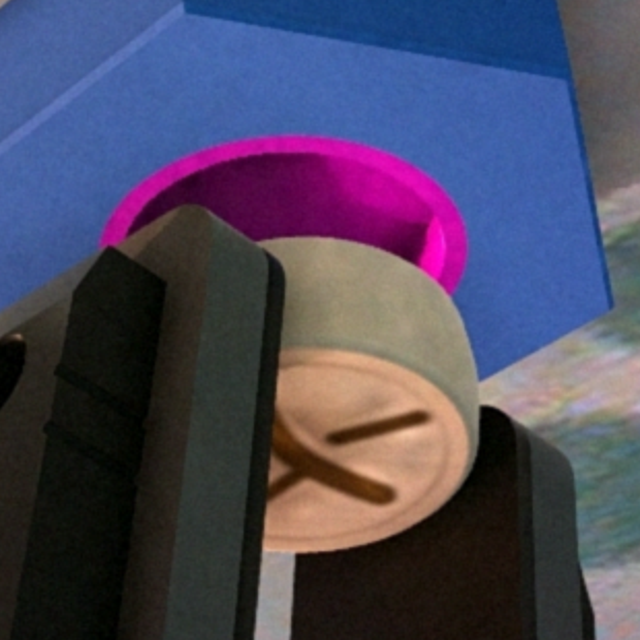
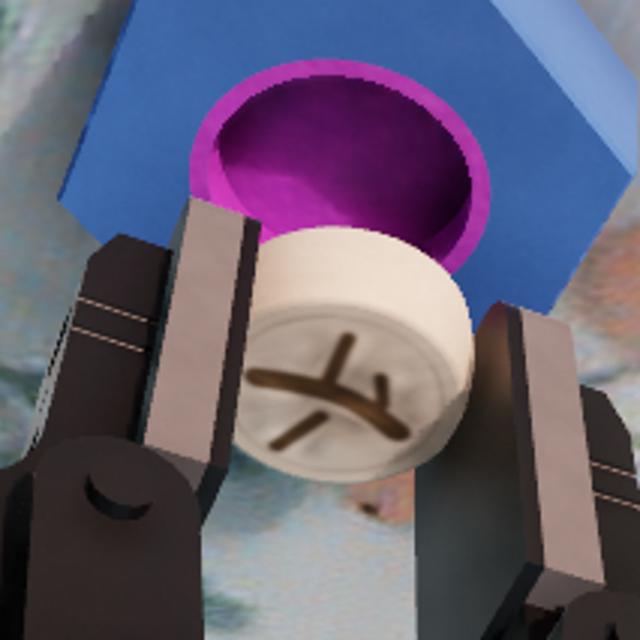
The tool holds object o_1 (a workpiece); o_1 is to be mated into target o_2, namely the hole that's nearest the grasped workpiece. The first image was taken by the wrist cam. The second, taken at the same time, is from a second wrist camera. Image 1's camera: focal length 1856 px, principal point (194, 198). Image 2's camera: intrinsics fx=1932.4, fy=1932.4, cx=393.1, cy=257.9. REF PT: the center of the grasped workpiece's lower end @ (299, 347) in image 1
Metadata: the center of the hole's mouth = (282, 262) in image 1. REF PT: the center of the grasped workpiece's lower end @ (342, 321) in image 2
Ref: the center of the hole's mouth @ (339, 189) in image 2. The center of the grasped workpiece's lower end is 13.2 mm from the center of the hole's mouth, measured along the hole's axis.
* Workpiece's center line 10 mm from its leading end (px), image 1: (304, 455)
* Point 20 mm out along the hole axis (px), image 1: (295, 470)
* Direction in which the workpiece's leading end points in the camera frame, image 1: [0.00, -0.70, 0.71]
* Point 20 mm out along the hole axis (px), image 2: (311, 316)
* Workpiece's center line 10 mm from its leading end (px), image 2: (333, 395)
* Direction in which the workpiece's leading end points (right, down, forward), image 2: [0.06, -0.65, 0.75]
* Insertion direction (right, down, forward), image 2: [0.10, -0.60, 0.79]
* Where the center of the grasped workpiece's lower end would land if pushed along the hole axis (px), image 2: (358, 238)
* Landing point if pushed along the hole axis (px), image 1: (290, 212)

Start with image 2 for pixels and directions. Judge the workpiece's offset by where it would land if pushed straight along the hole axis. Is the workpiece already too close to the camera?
No

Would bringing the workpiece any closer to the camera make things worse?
No

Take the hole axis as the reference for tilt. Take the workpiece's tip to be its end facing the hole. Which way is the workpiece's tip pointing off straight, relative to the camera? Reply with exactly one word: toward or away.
toward

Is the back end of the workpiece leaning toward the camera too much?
No

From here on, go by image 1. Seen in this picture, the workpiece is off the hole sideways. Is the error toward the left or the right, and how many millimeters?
Toward the right, 0.9 mm

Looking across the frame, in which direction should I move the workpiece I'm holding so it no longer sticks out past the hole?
To the left.
